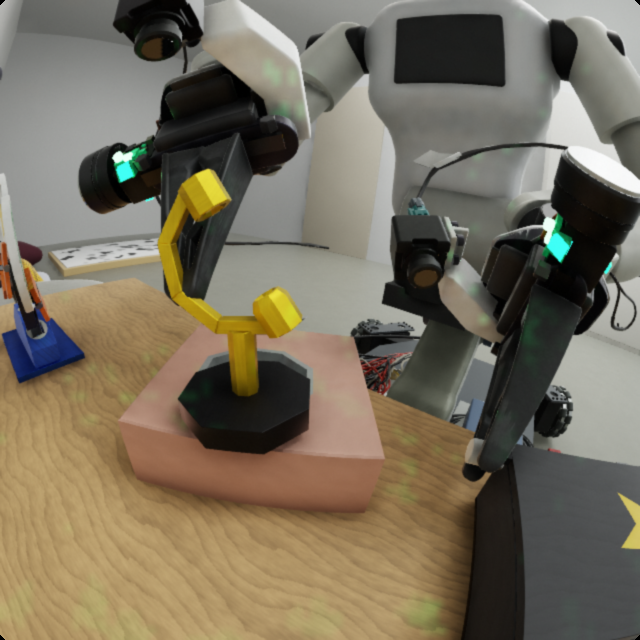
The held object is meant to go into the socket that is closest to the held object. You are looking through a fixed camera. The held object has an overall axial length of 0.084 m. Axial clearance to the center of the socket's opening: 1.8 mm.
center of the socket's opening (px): [255, 374]
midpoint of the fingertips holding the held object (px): [176, 289]
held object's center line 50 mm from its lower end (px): [239, 278]
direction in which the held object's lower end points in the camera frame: [-0.04, 0.94, 0.34]
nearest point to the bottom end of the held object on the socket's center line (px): [255, 370]
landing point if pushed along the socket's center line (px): [247, 415]

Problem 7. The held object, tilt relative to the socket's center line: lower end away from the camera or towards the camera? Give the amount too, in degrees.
towards, 2°

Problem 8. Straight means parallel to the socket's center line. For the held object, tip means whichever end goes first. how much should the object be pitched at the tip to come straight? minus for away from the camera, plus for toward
-2°

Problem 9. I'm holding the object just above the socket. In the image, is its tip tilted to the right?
Yes

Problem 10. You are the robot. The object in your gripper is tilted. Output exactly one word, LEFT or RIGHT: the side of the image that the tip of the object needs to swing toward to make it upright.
LEFT

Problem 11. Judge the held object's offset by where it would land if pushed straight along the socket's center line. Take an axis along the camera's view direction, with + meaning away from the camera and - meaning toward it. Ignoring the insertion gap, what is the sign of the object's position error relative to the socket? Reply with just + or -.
-
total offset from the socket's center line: 30.6 mm
